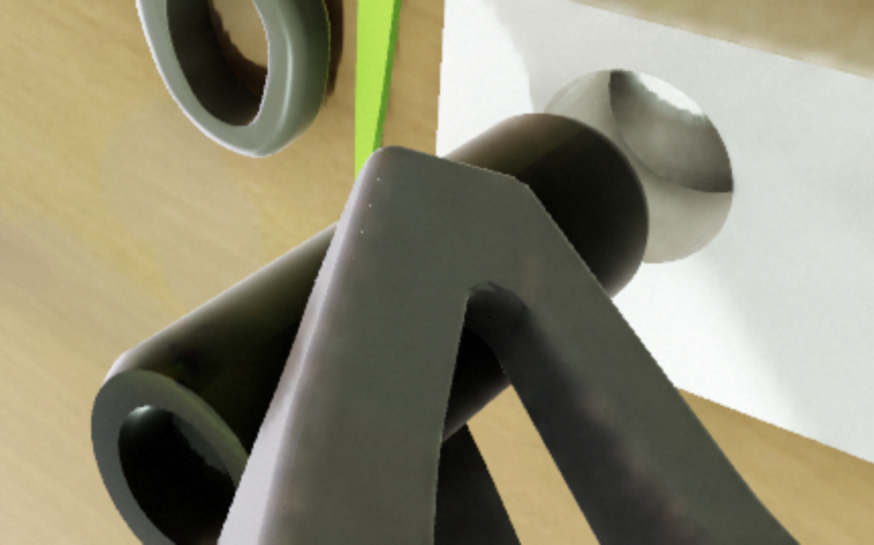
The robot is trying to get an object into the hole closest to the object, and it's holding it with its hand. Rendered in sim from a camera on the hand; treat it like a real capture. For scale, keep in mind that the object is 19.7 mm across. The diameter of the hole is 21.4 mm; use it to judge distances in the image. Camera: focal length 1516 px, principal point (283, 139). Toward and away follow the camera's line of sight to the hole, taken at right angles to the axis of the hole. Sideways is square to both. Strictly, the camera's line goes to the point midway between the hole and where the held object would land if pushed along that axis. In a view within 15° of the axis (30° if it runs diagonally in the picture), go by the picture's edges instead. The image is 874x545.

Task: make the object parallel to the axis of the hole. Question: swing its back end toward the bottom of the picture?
Yes
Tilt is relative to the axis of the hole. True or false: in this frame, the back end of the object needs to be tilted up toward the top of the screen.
False
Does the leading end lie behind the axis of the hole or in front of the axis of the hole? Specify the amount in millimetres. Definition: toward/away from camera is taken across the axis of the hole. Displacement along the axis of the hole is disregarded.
0 mm
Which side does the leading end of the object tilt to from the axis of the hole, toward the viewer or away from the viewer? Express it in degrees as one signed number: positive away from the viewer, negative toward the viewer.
-1
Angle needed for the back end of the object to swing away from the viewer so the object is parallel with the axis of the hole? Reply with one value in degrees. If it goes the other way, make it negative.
-1
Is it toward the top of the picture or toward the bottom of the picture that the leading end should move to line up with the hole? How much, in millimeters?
2 mm down
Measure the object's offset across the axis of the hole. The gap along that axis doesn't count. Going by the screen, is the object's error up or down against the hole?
The error is up on the screen.
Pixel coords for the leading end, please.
(563, 202)
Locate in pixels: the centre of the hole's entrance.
(630, 168)
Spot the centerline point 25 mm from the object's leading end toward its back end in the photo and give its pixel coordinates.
(413, 310)
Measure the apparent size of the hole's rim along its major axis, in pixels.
214
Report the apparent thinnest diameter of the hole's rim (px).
174
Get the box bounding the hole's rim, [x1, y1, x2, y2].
[535, 69, 733, 263]
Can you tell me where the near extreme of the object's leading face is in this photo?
(624, 145)
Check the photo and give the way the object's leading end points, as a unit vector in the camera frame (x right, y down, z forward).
[0.64, -0.34, 0.69]
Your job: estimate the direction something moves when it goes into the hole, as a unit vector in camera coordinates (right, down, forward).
[0.59, -0.38, 0.72]
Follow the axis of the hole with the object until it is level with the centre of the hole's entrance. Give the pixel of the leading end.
(614, 156)
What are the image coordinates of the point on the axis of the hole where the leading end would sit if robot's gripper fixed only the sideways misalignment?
(580, 215)
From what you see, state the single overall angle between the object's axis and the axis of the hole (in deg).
4
